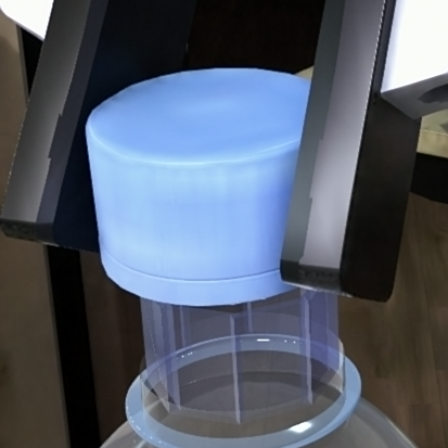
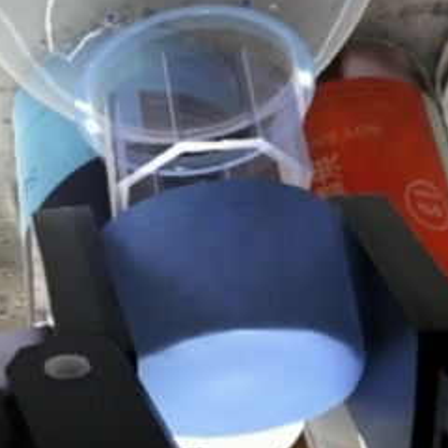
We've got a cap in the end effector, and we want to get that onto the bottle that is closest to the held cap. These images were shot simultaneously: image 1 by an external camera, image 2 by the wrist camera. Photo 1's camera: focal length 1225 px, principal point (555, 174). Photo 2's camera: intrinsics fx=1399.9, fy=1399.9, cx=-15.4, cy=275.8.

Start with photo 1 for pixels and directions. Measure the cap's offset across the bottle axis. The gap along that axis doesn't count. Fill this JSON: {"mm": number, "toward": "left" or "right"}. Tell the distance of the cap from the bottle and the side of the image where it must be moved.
{"mm": 1.2, "toward": "right"}
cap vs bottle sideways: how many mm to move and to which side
1.2 mm, right
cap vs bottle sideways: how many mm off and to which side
1.2 mm, left
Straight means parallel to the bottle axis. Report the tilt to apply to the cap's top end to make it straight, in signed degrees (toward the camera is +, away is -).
-5°
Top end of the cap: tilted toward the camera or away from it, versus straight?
Toward
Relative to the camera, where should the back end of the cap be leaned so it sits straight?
Away from the camera
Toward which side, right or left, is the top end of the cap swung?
left
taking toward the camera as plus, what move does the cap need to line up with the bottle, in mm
-1.8 mm
